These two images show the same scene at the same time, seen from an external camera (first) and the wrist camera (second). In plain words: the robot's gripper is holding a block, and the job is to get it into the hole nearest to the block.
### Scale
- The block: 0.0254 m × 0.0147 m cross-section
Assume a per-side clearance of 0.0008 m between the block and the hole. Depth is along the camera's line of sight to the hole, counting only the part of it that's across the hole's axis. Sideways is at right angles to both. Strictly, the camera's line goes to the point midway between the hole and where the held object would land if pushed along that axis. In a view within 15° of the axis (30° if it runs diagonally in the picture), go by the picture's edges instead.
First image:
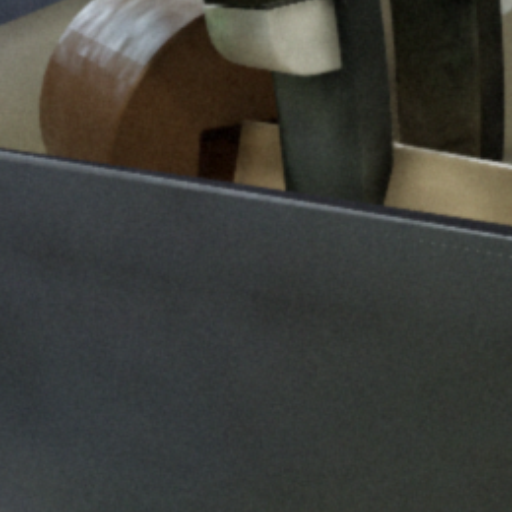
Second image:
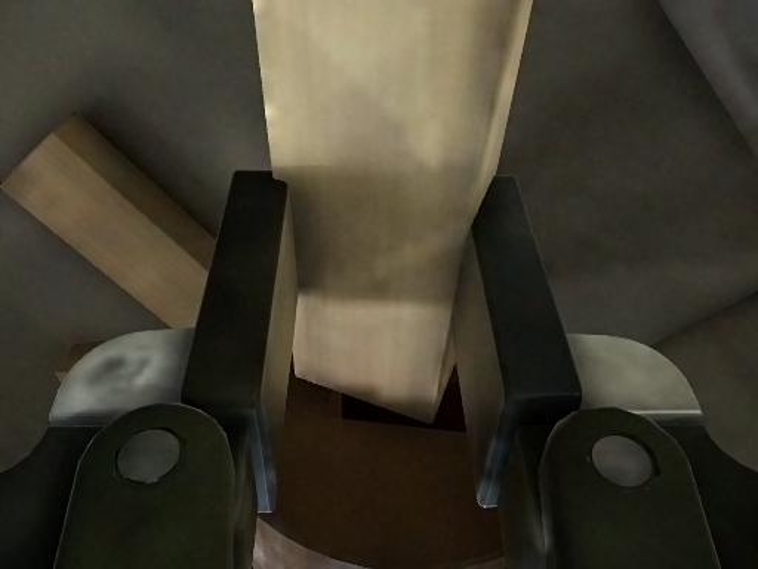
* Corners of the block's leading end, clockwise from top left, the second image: [328, 315], [457, 358], [431, 426], [293, 377]
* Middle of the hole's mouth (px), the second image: [406, 391]
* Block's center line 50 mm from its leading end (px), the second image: [389, 141]
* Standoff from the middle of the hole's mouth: 6 mm

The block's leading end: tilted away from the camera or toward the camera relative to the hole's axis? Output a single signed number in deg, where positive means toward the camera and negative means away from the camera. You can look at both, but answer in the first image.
-10

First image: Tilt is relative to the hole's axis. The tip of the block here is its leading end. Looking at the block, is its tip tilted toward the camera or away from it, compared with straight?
away
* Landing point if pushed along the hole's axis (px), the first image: [269, 150]

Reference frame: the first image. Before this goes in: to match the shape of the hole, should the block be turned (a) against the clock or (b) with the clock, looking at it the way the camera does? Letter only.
a
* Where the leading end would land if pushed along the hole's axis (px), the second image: [376, 391]

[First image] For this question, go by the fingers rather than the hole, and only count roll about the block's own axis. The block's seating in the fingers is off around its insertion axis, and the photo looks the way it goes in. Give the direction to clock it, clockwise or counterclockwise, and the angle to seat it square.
counterclockwise, 22°
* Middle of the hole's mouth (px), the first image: [249, 156]
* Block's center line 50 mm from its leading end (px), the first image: [457, 204]

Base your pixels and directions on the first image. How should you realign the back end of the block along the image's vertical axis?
Tilt it down

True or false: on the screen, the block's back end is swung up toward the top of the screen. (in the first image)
True

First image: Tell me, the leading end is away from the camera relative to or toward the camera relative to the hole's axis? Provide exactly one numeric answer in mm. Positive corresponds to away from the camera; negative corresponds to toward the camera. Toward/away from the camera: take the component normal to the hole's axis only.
4

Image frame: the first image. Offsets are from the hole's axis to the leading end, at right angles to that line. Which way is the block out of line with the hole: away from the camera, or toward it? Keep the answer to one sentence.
It is out of line away from the camera.
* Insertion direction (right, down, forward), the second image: [-0.02, 0.81, 0.59]
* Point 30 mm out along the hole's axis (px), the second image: [413, 254]
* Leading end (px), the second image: [376, 367]
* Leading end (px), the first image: [284, 159]
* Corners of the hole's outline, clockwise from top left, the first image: [200, 130], [300, 114], [292, 180], [196, 201]

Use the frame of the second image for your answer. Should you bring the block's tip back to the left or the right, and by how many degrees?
The right, 2°
